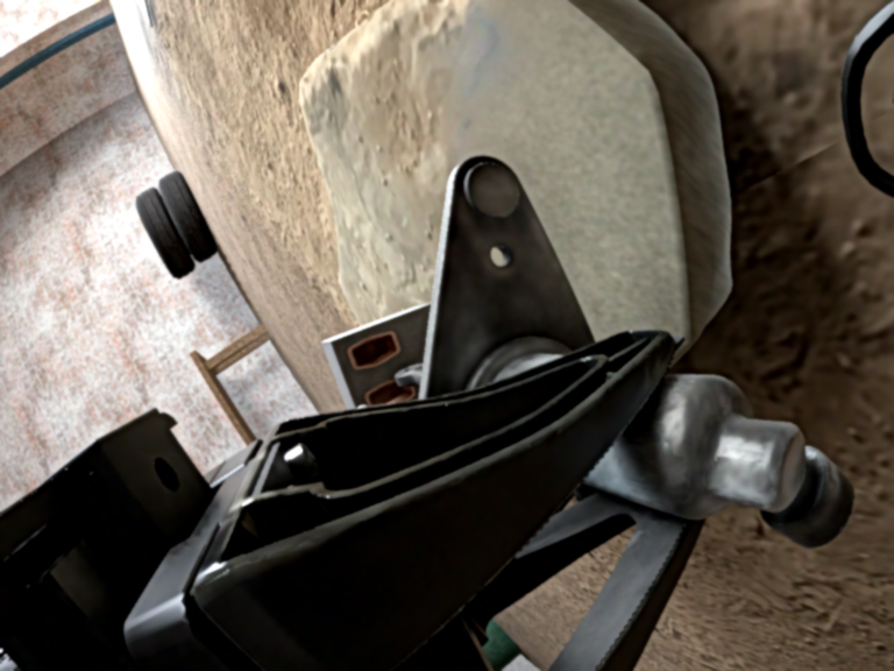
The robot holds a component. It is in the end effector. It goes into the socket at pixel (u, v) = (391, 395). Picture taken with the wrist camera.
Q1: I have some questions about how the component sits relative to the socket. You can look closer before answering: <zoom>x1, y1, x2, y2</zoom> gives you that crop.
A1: <zoom>340, 300, 490, 450</zoom>
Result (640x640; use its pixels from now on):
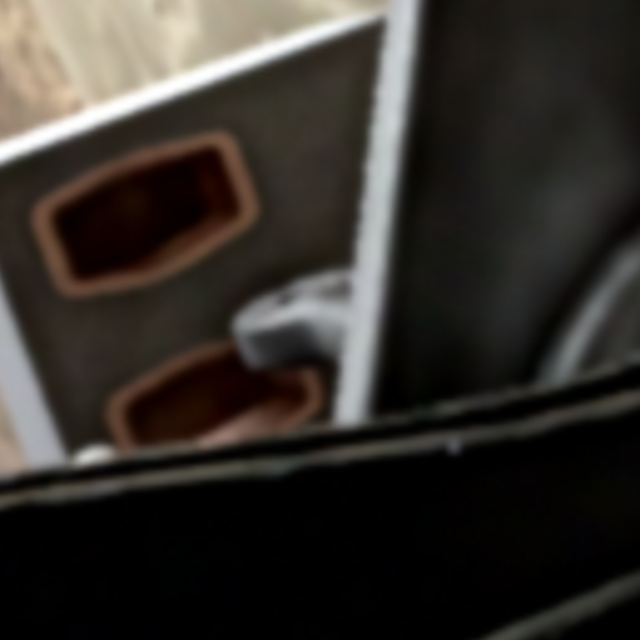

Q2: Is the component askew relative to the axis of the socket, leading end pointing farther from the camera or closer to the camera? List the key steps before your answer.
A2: If it were straight, the component would be seen about 21° from end-on
It's seen about 18° from end-on
Its rear end leans 21 - 18 = 3° closer to the camera, so its leading end points farther from the camera
=> Farther

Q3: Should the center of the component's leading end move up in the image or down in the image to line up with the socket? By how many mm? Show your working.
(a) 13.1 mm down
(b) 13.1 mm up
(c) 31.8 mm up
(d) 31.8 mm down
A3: Leading end at (291, 312), socket at (218, 406)
Gap along the axis ≈ 11.5 mm
Pushed straight in, it lands at (259, 307)
Its miss has a component of 105.0 px up in the image
Scale that way ≈ 8.01 px/mm
Offset = 105.0 / 8.01 = 13.1 mm
=> a

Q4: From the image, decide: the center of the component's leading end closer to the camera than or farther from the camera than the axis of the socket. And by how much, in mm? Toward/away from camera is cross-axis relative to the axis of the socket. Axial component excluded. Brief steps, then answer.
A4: Leading end at (291, 312), socket at (218, 406)
Gap along the axis ≈ 11.5 mm
Pushed straight in, it lands at (259, 307)
Its miss has a component of 20.8 px farther from the camera
Scale that way ≈ 7.51 px/mm
Offset = 20.8 / 7.51 = 2.8 mm
=> Farther, 2.8 mm

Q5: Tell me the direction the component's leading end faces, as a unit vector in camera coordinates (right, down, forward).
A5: [-0.38, 0.03, 0.92]

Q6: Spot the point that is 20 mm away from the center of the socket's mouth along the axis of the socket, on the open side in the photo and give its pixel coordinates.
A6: (273, 422)

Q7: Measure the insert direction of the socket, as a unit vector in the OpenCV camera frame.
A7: [-0.44, 0.03, 0.90]

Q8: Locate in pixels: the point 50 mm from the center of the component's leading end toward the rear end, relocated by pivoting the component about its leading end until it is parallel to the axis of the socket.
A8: (476, 335)
